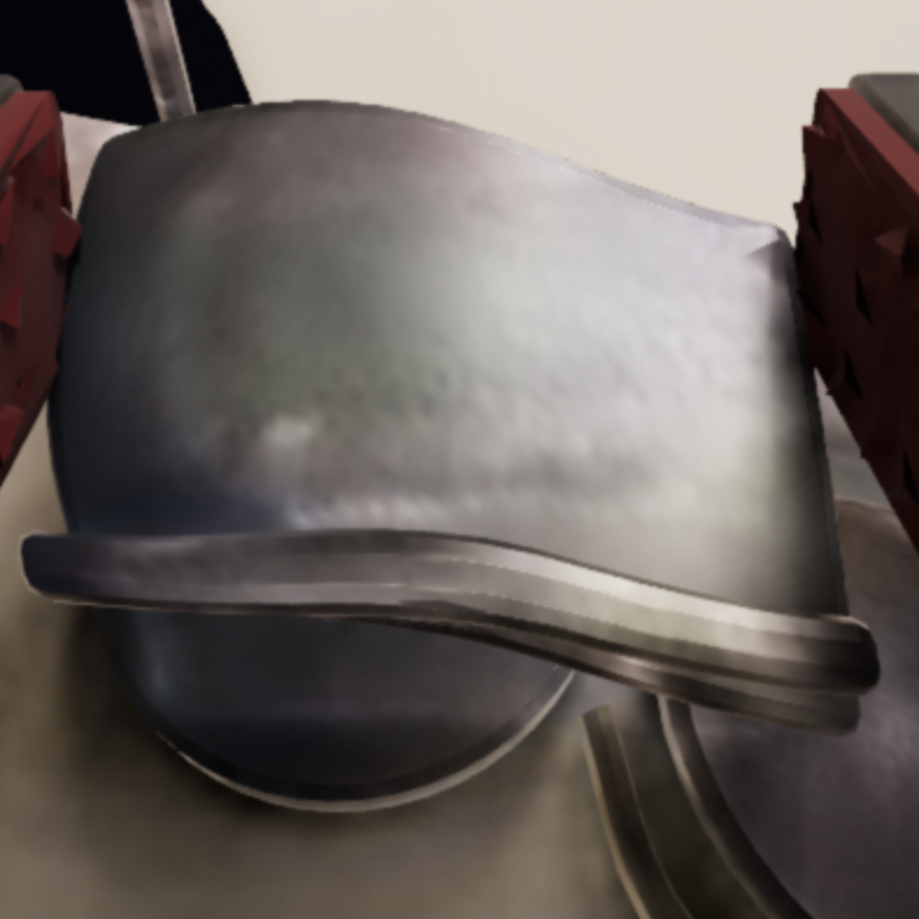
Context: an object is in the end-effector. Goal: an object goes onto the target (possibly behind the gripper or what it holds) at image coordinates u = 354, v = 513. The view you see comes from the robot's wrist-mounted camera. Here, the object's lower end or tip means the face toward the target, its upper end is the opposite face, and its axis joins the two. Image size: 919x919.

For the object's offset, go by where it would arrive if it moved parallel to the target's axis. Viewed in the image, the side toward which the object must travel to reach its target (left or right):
Left

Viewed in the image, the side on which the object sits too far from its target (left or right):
Right

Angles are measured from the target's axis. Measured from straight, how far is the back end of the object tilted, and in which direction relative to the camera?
16°, toward the camera

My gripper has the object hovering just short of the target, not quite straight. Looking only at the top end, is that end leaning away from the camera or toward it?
Toward the camera.
